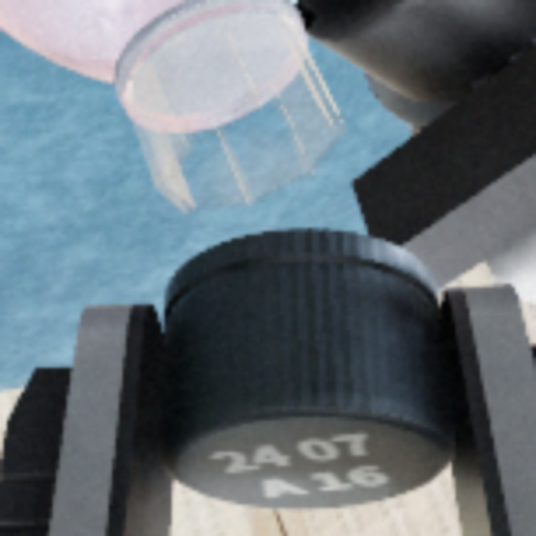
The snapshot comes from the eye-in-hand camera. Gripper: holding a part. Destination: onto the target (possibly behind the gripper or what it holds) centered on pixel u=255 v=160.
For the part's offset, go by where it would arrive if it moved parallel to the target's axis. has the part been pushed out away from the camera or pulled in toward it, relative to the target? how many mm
pulled in toward the camera, 1.7 mm
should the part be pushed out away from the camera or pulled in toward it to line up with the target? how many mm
pushed out away from the camera, 1.7 mm
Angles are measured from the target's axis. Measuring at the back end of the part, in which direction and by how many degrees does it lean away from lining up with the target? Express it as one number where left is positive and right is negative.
+19°
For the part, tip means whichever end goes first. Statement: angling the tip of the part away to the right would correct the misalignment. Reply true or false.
false
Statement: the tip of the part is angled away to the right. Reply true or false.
true
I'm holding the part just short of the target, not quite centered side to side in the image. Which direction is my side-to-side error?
Leftward.
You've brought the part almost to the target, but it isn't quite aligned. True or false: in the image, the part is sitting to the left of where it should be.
True
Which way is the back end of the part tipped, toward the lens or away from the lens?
Toward the lens
